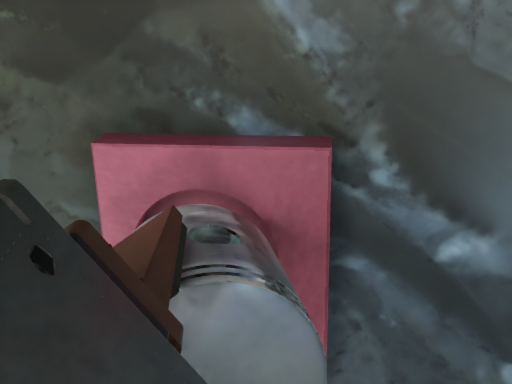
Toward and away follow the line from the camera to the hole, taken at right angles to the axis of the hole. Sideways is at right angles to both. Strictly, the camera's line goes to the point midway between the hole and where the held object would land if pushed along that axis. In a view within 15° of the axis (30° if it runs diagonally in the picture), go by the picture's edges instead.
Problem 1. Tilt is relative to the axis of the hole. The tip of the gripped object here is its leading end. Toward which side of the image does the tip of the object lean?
Left
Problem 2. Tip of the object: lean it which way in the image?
Right
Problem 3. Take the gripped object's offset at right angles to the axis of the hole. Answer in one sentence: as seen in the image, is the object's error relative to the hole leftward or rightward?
Its error is rightward.
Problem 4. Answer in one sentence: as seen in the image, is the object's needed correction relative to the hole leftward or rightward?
Its needed correction is leftward.
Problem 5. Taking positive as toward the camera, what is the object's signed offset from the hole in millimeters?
+5 mm
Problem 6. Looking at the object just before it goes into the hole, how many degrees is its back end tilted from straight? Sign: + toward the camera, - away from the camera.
+12°
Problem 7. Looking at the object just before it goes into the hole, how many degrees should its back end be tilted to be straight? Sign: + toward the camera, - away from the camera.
-12°
